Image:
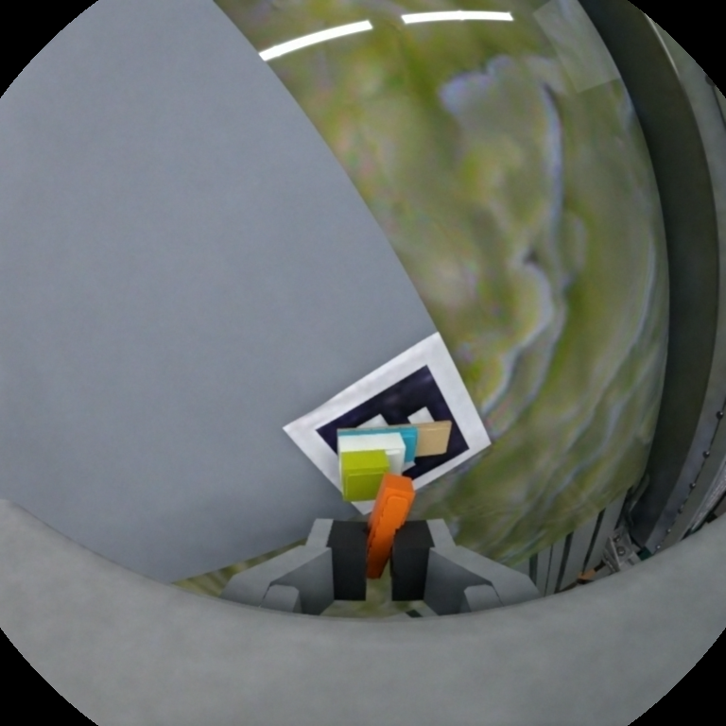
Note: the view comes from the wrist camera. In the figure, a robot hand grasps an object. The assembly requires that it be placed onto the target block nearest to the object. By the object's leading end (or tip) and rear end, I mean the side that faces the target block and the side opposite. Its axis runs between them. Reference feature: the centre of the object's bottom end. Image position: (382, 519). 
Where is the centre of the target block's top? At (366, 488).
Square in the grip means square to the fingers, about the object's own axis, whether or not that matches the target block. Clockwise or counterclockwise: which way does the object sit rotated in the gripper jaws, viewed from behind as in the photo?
Clockwise
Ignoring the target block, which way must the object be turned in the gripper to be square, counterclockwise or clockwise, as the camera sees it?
It must be turned counterclockwise in the gripper.
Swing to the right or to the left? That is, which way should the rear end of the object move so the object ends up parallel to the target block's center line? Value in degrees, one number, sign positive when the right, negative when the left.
7
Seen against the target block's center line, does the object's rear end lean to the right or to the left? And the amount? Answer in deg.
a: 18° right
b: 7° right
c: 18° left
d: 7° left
d
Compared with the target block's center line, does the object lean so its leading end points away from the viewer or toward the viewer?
Away
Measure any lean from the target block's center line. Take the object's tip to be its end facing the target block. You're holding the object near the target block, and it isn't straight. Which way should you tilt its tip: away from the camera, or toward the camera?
toward
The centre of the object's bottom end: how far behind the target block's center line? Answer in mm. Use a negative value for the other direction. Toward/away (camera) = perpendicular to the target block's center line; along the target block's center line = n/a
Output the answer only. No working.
-1.6
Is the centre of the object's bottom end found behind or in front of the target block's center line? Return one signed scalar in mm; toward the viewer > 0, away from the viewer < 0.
1.6
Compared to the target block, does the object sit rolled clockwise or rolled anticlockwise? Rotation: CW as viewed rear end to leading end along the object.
Clockwise
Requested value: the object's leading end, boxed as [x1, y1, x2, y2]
[356, 472, 411, 559]
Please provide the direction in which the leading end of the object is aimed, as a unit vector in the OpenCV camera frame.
[0.04, -0.08, 1.00]
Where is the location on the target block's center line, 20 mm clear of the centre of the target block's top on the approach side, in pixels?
(376, 533)
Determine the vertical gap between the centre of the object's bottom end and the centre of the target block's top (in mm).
16.5
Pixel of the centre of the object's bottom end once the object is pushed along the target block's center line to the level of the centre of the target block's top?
(373, 483)
